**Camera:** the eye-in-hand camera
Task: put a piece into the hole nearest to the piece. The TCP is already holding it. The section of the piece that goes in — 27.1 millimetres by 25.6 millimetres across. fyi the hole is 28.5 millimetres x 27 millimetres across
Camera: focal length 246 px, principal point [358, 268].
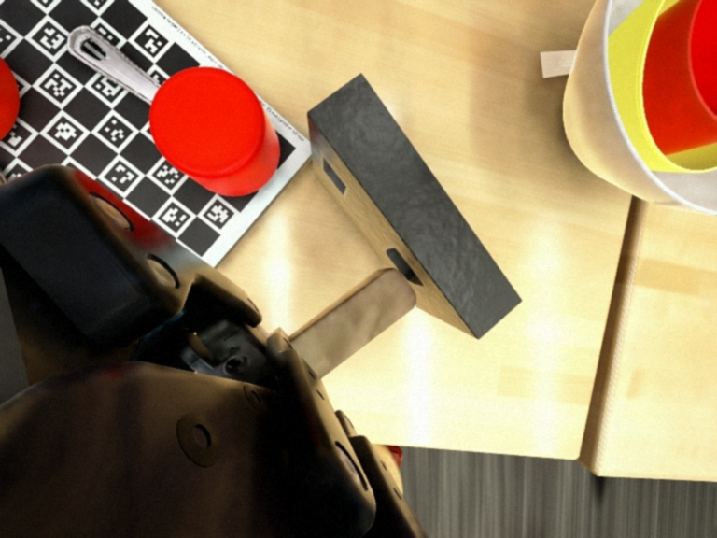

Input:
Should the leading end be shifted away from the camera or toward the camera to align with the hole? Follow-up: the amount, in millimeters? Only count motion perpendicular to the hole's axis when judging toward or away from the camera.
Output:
Unclear from this view: somewhere between 0.0 mm and 12.0 mm away. A closer look or another angle would help.
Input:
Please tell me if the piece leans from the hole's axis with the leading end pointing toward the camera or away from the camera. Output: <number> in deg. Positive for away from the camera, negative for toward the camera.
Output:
14
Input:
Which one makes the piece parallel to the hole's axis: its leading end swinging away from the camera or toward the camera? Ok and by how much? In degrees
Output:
Toward, 14 degrees
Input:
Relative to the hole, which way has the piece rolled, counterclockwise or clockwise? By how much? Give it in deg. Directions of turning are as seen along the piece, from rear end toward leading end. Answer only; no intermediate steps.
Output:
Clockwise, 2 degrees
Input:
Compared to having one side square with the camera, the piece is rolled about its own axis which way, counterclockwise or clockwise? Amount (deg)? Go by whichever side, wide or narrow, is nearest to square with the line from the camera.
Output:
Clockwise, 18 degrees
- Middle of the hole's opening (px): [402, 266]
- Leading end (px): [398, 282]
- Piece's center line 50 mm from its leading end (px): [328, 340]
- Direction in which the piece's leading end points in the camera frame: [0.76, -0.57, 0.31]
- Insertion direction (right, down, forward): [0.77, -0.63, 0.08]
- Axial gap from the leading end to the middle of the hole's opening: 8.8 mm
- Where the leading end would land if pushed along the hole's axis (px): [410, 272]
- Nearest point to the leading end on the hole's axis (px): [391, 276]
